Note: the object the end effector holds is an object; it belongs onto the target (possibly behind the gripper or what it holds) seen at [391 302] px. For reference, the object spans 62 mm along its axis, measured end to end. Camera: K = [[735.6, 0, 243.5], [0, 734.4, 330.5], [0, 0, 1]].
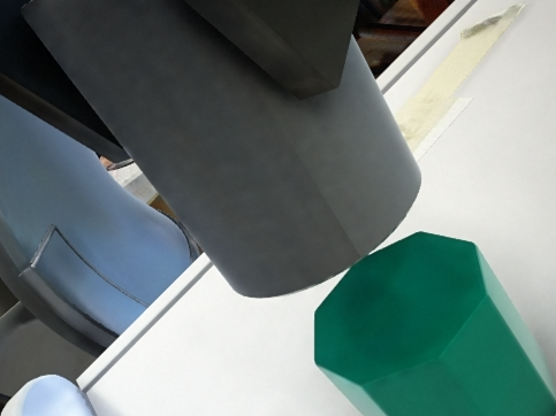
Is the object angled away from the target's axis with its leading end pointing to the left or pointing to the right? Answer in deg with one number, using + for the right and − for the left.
-5
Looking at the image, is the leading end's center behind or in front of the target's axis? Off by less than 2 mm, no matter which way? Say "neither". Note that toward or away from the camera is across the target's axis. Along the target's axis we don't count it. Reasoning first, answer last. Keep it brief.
Leading end at (321, 227), target at (391, 302)
Gap along the axis ≈ 20.6 mm
Pushed straight on, it lands at (372, 292)
Its miss has a component of 19.4 px away from the viewer
Scale that way ≈ 3.01 px/mm
Offset = 19.4 / 3.01 = 6.4 mm
Answer: behind
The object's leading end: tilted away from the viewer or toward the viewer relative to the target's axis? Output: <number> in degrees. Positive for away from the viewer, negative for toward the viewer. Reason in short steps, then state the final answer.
Leading end at (321, 227)
30 mm back along its center line: (239, 97)
If it were straight, that would be at (231, 111)
The difference has a component of 7.3 px away from the viewer
At about 2.04 px/mm, that's 7.3 / 2.04 = 3.6 mm
Its upper end leans asin(3.6 / 30) = 7° that way, so its leading end points toward the viewer
Answer: -7
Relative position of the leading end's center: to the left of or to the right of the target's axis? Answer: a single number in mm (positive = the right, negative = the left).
-1.7
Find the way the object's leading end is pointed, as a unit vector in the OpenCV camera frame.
[0.54, 0.70, 0.47]
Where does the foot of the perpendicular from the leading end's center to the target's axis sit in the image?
(339, 235)
